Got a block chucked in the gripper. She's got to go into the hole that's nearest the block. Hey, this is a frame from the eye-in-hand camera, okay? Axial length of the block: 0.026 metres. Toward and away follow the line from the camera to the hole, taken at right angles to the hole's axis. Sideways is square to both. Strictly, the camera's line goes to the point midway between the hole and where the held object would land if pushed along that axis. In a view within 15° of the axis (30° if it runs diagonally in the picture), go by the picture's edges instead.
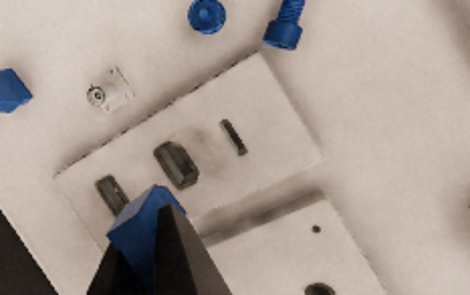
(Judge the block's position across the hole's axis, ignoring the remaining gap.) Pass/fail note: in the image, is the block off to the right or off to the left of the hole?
Off to the right
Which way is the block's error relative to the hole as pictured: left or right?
Right
